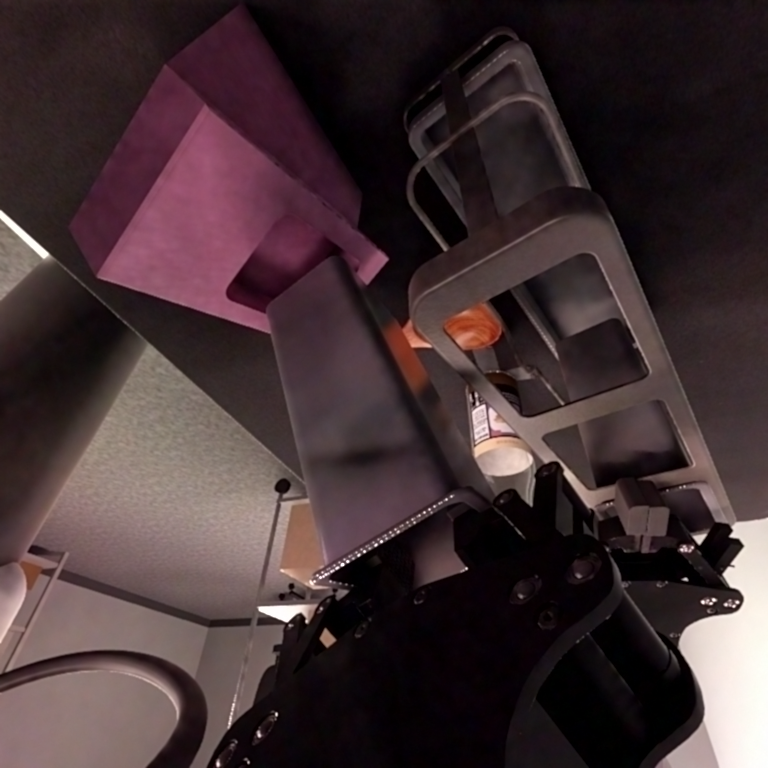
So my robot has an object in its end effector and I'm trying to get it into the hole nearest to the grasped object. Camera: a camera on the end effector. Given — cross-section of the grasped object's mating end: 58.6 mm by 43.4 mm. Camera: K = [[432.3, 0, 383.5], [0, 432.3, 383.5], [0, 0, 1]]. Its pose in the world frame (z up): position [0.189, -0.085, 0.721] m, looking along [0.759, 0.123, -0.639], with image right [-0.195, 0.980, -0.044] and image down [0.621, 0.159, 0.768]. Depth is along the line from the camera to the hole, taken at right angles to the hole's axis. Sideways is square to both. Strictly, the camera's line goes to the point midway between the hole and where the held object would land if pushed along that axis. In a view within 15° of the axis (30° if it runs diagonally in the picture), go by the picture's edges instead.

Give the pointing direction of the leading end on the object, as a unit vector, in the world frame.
[0.10, -0.35, -0.93]
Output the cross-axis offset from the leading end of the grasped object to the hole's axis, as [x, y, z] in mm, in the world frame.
[-14.7, -8.6, 7.3]
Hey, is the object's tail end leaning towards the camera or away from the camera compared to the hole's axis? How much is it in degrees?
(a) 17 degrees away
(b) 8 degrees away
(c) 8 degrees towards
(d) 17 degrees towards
d
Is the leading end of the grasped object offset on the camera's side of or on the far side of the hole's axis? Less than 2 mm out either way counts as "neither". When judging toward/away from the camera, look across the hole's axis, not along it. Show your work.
Leading end at (336, 318), hole at (299, 278)
Gap along the axis ≈ 16.5 mm
Pushed straight in, it lands at (317, 297)
Its miss has a component of 25.8 px away from the camera
Scale that way ≈ 1.4 px/mm
Offset = 25.8 / 1.4 = 18.4 mm
Answer: far side
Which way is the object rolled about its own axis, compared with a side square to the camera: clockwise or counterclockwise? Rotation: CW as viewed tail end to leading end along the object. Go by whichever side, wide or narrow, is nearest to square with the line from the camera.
counterclockwise
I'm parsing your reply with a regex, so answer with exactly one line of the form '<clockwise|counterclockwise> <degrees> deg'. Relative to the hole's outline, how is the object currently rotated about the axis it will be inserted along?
clockwise 9 deg
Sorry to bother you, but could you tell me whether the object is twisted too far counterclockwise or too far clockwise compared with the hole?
Clockwise
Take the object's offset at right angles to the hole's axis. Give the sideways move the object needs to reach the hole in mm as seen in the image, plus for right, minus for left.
-0.8 mm
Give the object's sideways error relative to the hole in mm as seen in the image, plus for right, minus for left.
+0.8 mm
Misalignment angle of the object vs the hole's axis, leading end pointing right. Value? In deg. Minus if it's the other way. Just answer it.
+13
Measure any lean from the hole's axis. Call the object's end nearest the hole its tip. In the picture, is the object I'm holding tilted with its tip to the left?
No
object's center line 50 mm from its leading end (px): (367, 393)
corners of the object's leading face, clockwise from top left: (259, 309), (337, 249), (401, 325), (335, 371)
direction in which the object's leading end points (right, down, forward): [-0.32, -0.71, 0.63]
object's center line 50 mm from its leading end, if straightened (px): (400, 390)
